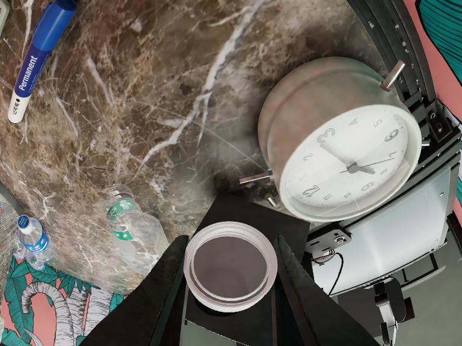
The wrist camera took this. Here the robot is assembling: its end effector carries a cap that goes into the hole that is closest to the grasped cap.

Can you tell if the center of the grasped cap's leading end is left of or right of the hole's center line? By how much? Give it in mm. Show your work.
Leading end at (228, 271), hole at (220, 289)
Gap along the axis ≈ 61.1 mm
Pushed straight in, it lands at (224, 294)
Its miss has a component of 4.5 px right
Scale that way ≈ 1.35 px/mm
Offset = 4.5 / 1.35 = 3.3 mm
=> 3.3 mm right
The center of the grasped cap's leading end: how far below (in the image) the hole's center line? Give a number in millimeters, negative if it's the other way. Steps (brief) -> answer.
Leading end at (228, 271), hole at (220, 289)
Gap along the axis ≈ 61.1 mm
Pushed straight in, it lands at (224, 294)
Its miss has a component of 5.4 px down in the image
Scale that way ≈ 1.25 px/mm
Offset = 5.4 / 1.25 = 4.3 mm
=> 4.3
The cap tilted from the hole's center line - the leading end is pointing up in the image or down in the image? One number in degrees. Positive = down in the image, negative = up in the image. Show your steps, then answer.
Leading end at (228, 271)
10 mm back along its center line: (230, 265)
If it were straight, that would be at (229, 264)
The difference has a component of 0.3 px down in the image
At about 2.08 px/mm, that's 0.3 / 2.08 = 0.1 mm
Its back end leans asin(0.1 / 10) = 1° that way, so its leading end points up in the image
=> -1
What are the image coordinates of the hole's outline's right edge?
(249, 289)
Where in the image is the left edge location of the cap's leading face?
(186, 269)
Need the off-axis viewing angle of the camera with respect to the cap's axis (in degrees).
17
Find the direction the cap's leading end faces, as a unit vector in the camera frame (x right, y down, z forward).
[-0.07, 0.69, 0.72]
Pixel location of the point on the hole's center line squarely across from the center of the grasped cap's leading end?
(222, 263)
